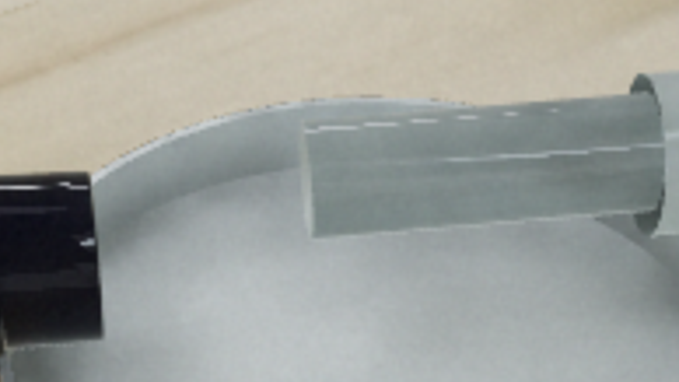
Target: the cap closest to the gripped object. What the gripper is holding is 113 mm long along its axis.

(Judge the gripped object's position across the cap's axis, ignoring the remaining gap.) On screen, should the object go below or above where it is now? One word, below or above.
below
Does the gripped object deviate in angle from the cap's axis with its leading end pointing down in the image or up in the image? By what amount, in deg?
1° down
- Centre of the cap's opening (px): (98, 256)
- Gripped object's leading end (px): (305, 181)
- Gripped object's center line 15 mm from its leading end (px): (498, 164)
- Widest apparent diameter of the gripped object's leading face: 119 px
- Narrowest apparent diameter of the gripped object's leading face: 10 px
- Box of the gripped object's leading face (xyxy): [298, 121, 313, 239]
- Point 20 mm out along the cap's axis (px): (358, 239)
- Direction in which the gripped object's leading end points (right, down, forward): [-0.99, 0.10, -0.08]
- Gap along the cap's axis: 16.3 mm
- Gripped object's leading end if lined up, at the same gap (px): (310, 242)
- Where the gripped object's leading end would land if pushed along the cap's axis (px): (92, 194)
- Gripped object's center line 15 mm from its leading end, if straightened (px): (497, 169)
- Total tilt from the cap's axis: 2°
